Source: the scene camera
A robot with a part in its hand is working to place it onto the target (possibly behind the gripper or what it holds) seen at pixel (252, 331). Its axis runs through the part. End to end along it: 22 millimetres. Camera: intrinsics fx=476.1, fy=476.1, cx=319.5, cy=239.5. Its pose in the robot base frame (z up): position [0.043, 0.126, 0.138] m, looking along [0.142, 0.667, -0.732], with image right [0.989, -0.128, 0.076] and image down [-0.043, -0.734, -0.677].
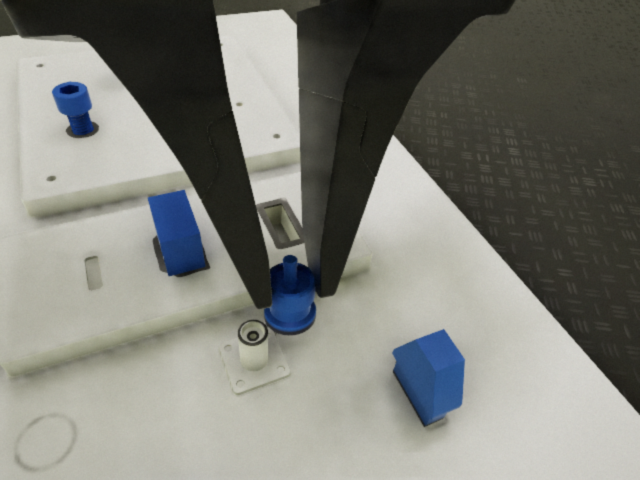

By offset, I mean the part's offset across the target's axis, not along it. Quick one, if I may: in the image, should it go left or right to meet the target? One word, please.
left
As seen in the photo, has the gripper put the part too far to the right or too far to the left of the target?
It has put it too far to the right.
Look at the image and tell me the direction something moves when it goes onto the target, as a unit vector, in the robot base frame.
[0.00, 0.00, -1.00]
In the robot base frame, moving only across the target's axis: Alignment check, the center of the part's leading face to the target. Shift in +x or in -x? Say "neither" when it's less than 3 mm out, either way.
-x
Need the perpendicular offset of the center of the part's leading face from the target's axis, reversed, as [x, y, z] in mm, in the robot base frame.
[-10.6, -3.4, 0.0]
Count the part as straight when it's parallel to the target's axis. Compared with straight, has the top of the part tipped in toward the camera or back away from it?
It has tipped 6 degrees back away from the camera.
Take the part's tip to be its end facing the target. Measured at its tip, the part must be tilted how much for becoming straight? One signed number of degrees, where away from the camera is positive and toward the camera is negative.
+6°
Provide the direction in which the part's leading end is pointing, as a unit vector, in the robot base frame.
[0.02, -0.11, -0.99]
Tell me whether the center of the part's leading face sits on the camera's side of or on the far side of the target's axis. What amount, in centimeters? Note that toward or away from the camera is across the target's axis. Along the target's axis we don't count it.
0.4 cm to the far side
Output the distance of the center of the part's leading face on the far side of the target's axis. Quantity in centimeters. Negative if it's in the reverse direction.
+0.4
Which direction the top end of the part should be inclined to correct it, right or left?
It should be inclined to the right.
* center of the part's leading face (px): (290, 315)
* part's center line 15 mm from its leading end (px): (290, 278)
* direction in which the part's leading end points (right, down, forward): [-0.04, 0.75, 0.66]
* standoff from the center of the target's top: 0.2 cm
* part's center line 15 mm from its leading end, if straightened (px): (291, 283)
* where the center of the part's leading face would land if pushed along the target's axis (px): (289, 318)
